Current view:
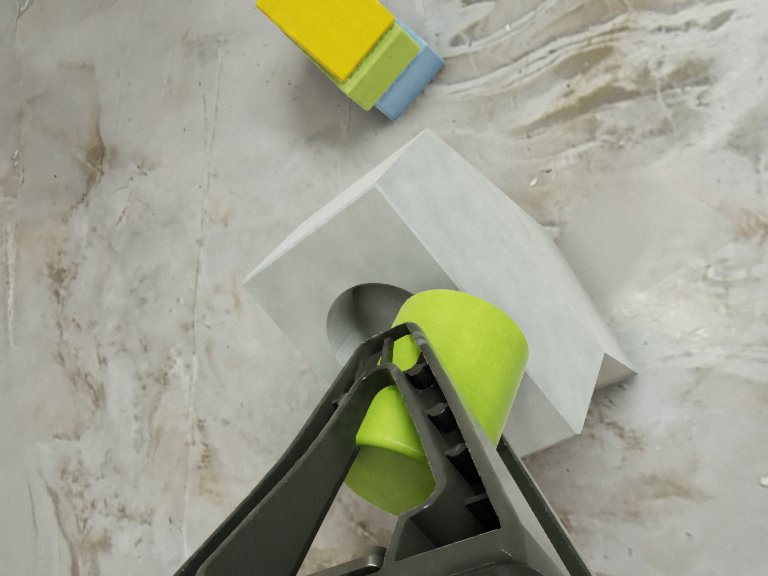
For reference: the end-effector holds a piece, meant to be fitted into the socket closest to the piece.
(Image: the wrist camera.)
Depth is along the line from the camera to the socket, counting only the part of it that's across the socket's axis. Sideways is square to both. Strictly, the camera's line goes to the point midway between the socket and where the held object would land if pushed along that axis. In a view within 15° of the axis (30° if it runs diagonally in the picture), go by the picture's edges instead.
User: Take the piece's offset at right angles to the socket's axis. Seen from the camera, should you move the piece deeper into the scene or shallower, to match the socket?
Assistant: Deeper

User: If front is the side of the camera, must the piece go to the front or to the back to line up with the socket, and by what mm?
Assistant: To the back, 23 mm.

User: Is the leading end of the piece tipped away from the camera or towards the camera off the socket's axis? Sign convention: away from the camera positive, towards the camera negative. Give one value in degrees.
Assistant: -18

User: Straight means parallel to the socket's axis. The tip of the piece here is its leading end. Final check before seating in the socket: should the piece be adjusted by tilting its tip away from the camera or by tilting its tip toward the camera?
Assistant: It should be adjusted by tilting its tip 18° away from the camera.

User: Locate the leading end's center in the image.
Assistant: (464, 333)

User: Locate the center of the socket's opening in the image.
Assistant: (387, 341)

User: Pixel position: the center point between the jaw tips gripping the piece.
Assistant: (428, 381)

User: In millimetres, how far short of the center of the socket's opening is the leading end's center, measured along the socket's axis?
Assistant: 12 mm

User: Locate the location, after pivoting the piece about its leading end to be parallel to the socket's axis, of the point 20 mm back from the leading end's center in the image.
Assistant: (434, 389)

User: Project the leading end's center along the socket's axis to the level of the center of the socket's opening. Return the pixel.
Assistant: (480, 304)

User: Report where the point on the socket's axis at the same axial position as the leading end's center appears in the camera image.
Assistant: (368, 370)
